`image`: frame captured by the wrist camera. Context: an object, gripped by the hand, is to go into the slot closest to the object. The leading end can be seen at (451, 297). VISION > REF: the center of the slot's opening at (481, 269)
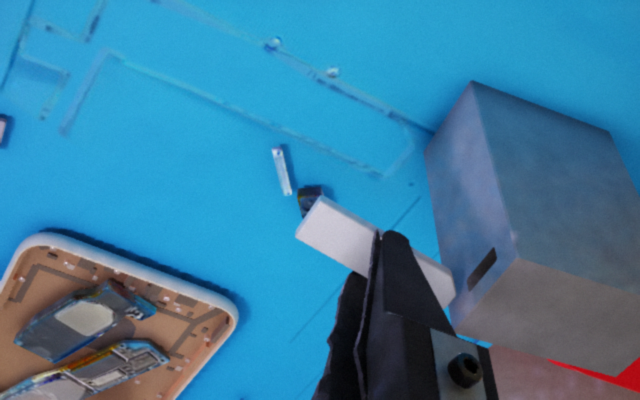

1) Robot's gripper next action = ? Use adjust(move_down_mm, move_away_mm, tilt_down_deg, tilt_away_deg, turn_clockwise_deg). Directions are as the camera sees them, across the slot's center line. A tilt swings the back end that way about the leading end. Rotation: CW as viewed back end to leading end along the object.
adjust(-7.8, -7.1, 13, -4, 13)
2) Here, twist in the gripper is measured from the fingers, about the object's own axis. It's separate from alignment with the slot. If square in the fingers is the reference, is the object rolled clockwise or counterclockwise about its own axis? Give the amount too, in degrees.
counterclockwise, 12 degrees
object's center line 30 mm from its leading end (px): (338, 233)
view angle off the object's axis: 67 degrees
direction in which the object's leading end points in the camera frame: [0.85, 0.49, 0.18]
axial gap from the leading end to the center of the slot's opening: 1.5 mm
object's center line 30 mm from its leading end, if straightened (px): (329, 262)
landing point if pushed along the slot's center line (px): (457, 299)
